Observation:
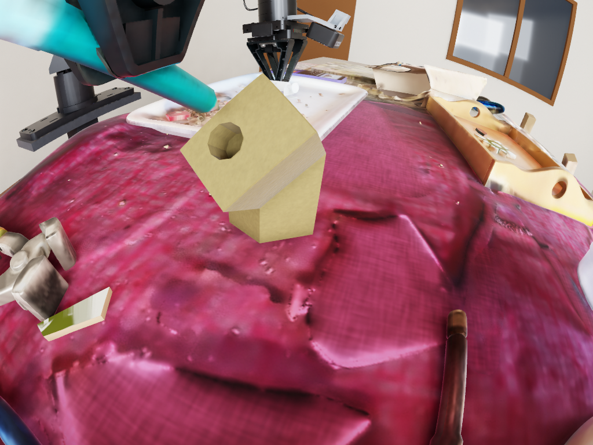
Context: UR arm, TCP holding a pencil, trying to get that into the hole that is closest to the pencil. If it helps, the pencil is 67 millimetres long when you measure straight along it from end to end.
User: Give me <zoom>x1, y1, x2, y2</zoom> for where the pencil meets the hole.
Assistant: <zoom>160, 50, 320, 210</zoom>
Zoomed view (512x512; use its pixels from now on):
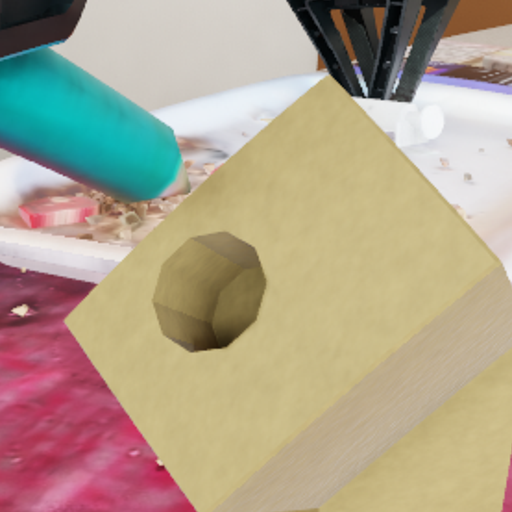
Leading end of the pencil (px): (187, 189)
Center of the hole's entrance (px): (207, 291)
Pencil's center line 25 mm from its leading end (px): (22, 100)
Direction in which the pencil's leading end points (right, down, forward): [0.17, -0.14, 0.98]
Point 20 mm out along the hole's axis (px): (100, 241)
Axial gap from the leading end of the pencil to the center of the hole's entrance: 9.6 mm
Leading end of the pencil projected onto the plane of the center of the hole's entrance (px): (229, 218)
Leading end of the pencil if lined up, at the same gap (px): (162, 270)
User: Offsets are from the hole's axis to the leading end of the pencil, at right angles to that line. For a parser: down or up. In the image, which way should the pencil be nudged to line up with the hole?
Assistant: down
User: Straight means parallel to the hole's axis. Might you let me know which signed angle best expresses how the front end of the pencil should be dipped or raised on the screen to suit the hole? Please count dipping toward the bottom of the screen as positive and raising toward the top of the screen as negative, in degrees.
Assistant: +3°
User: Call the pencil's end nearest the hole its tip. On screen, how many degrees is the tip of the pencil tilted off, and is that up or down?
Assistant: 3°, up
